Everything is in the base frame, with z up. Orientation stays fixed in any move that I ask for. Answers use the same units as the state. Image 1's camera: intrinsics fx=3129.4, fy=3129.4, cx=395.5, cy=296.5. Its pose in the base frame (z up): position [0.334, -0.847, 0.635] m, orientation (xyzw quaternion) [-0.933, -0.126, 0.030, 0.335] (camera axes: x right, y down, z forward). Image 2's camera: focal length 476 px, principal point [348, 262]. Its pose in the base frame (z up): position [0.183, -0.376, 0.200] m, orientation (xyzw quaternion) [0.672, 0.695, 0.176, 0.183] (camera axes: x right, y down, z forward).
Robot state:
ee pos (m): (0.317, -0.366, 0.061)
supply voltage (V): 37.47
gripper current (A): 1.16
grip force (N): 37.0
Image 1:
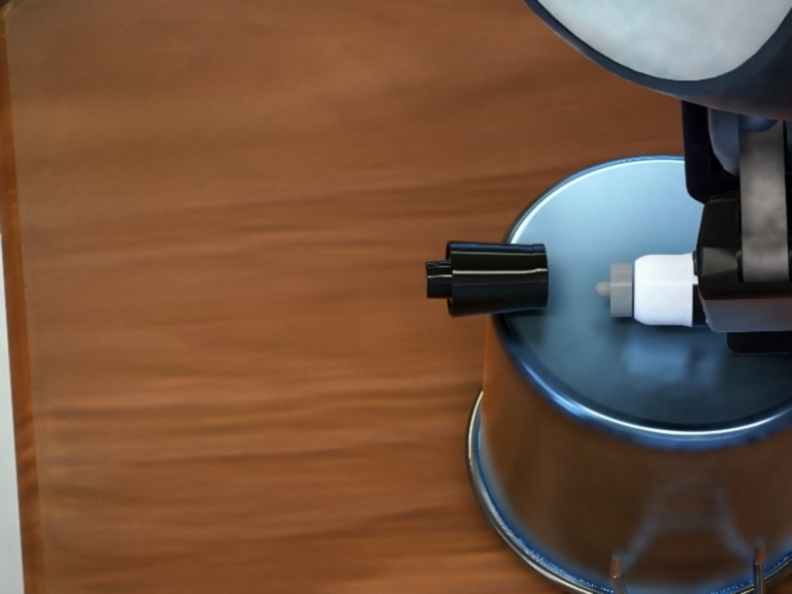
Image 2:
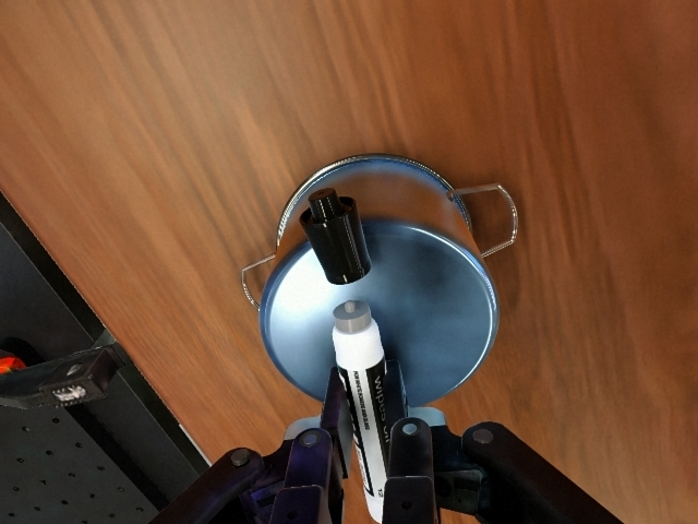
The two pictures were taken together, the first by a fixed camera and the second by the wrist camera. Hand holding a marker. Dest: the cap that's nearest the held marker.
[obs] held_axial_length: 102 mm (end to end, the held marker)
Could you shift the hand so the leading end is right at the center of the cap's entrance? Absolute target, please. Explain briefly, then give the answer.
Now at (0.317, -0.366, 0.061)
Move by (-0.012, 0.000, 0.001)
x: 0.317 - 0.012 = 0.305
y: -0.366 + 0.000 = -0.366
z: 0.061 + 0.001 = 0.062
So: (0.305, -0.366, 0.062)
